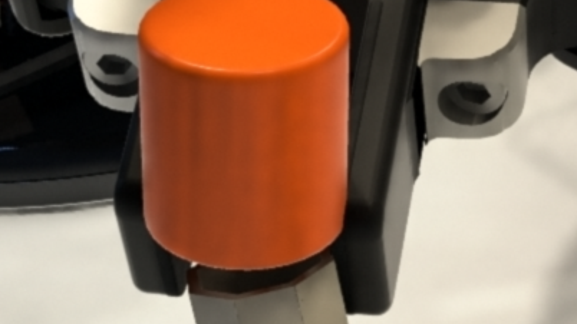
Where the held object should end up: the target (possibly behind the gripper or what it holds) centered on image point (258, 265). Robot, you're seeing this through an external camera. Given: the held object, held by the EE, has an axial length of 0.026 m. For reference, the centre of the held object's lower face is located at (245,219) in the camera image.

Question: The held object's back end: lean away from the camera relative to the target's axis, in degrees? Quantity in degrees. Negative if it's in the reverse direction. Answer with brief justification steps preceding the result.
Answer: If it were straight, the held object would be seen about 69° from end-on
It's seen about 58° from end-on
Its back end leans 69 - 58 = 11° towards the camera, so its lower end points away from the camera
Answer: -11
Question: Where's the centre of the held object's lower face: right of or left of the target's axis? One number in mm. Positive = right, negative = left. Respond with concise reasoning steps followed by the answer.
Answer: Lower end at (245,219), target at (258,265)
Gap along the axis ≈ 6.1 mm
Pushed straight on, it lands at (256,265)
Its miss has a component of 2.0 px left
Scale that way ≈ 8.24 px/mm
Offset = 2.0 / 8.24 = 0.2 mm
Answer: -0.2
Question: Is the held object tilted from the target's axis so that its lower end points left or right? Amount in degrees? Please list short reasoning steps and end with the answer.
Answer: Lower end at (245,219)
20 mm back along its center line: (244,72)
If it were straight, that would be at (209,64)
The difference has a component of 31.7 px right
At about 8.56 px/mm, that's 31.7 / 8.56 = 3.7 mm
Its back end leans asin(3.7 / 20) = 11° that way, so its lower end points left
Answer: left, 11 deg
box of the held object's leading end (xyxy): [144, 167, 346, 273]
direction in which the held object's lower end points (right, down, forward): [0.01, 0.83, 0.55]
